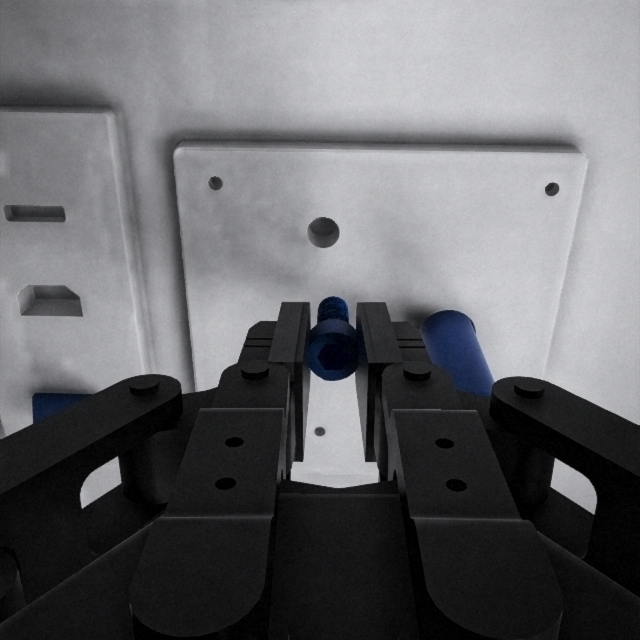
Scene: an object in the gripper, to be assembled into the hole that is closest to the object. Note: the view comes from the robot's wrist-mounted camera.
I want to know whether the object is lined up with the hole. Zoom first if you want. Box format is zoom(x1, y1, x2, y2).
zoom(200, 160, 440, 400)
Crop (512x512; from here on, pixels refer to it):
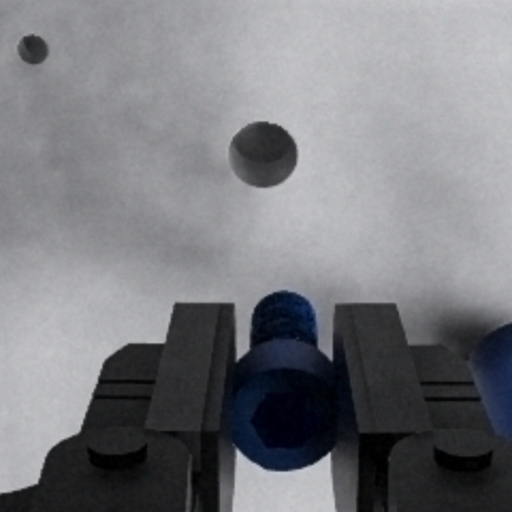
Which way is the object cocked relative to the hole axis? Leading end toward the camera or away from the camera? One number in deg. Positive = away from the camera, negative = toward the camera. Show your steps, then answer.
If it were straight, the object would be seen about 27° from end-on
It's seen about 23° from end-on
Its tail end leans 27 - 23 = 4° toward the camera, so its leading end points away from the camera
So: 4
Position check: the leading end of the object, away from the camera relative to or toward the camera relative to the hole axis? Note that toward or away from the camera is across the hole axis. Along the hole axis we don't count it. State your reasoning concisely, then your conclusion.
Leading end at (283, 320), hole at (262, 155)
Gap along the axis ≈ 14.2 mm
Pushed straight in, it lands at (283, 272)
Its miss has a component of 116.7 px away from the camera
Scale that way ≈ 6.92 px/mm
Offset = 116.7 / 6.92 = 16.9 mm
So: Away
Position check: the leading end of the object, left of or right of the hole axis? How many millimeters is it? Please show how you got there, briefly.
Leading end at (283, 320), hole at (262, 155)
Gap along the axis ≈ 14.2 mm
Pushed straight in, it lands at (283, 272)
Its miss has a component of 21.4 px right
Scale that way ≈ 7.49 px/mm
Offset = 21.4 / 7.49 = 2.9 mm
So: Right, 2.9 mm
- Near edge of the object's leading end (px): (283, 289)
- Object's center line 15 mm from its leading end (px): (284, 369)
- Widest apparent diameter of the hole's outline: 68 px
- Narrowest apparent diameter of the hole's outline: 64 px
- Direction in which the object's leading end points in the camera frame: [0.01, -0.40, 0.92]
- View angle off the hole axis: 21 degrees
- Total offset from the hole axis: 17.1 mm
